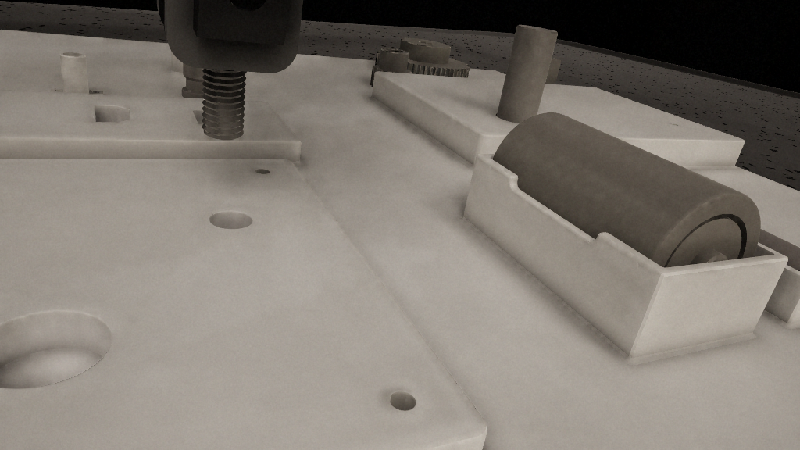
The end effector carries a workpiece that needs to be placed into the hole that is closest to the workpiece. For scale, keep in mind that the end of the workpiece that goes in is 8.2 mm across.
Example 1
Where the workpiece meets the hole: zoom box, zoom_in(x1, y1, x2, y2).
zoom_in(90, 20, 320, 250)
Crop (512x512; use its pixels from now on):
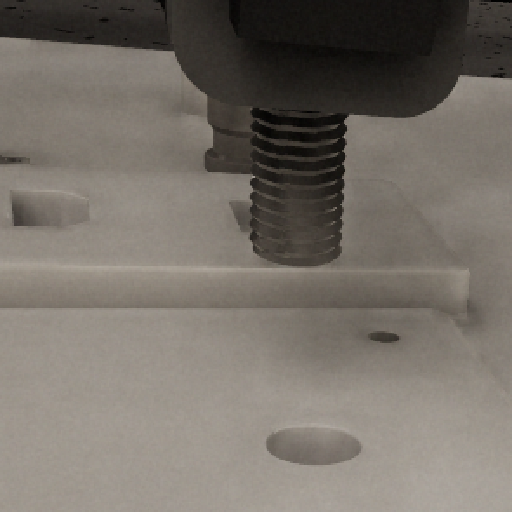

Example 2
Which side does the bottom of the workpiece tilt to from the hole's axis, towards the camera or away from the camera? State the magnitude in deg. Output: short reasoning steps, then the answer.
Bottom at [295, 249]
10 mm back along its center line: [298, 144]
If it were straight, that would be at [297, 141]
The difference has a component of 2.2 px towards the camera
At about 2.5 px/mm, that's 2.2 / 2.5 = 0.9 mm
Its upper end leans asin(0.9 / 10) = 5° that way, so its bottom points away from the camera
Answer: Away, 5°

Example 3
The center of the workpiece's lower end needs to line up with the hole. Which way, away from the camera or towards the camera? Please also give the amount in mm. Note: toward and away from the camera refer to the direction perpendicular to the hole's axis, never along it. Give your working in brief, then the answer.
Bottom at [295, 249], hole at [314, 443]
Gap along the axis ≈ 18.9 mm
Pushed straight in, it lands at [292, 432]
Its miss has a component of 10.9 px away from the camera
Scale that way ≈ 4.31 px/mm
Offset = 10.9 / 4.31 = 2.5 mm
Answer: Towards, 2.5 mm

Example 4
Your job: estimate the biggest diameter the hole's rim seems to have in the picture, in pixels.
94 px

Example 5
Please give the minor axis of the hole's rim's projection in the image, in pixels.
39 px

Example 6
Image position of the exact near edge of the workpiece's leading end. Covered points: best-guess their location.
[295, 266]

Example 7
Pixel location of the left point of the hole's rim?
[266, 442]
